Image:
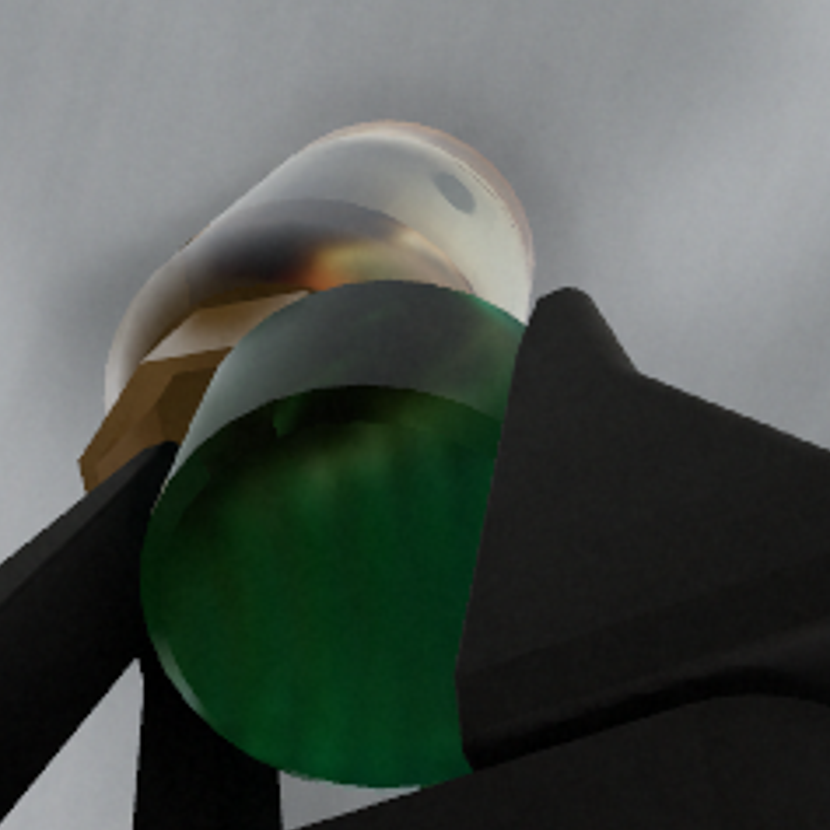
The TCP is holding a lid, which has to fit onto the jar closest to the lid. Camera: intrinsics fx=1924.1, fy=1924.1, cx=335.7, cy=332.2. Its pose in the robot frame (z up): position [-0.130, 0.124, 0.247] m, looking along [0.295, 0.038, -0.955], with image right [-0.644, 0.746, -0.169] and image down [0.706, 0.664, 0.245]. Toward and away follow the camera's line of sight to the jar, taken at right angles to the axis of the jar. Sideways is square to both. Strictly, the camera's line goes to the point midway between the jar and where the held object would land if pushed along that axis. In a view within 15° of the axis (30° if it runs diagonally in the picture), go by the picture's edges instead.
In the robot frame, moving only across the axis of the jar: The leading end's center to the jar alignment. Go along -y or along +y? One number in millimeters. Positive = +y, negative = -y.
-7

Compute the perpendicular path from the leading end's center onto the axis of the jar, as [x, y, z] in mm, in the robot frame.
[12.8, -7.3, 0.0]

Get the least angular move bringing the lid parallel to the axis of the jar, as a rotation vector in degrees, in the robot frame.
[6, -3, 0]

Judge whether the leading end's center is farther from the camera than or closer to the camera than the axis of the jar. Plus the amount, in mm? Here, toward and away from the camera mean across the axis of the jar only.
11 mm closer

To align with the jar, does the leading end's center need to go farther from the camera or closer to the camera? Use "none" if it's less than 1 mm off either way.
farther

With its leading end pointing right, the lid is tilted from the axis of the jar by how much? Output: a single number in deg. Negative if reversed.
-5

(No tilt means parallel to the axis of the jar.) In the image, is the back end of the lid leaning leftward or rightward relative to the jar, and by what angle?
Rightward, 5°

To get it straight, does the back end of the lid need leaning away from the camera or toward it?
Toward the camera

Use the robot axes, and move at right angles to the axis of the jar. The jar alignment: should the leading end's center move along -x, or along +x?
+x

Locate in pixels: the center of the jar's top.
(235, 499)

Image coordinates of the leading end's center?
(396, 468)

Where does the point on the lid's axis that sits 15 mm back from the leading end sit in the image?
(375, 558)

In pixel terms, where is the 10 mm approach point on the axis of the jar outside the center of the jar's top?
(206, 542)

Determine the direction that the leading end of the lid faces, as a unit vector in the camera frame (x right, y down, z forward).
[0.12, -0.35, 0.93]

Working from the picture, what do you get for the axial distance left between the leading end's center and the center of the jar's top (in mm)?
5

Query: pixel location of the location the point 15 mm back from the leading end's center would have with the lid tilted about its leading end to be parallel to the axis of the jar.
(366, 535)

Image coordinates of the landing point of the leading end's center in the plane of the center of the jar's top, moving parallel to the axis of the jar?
(404, 450)
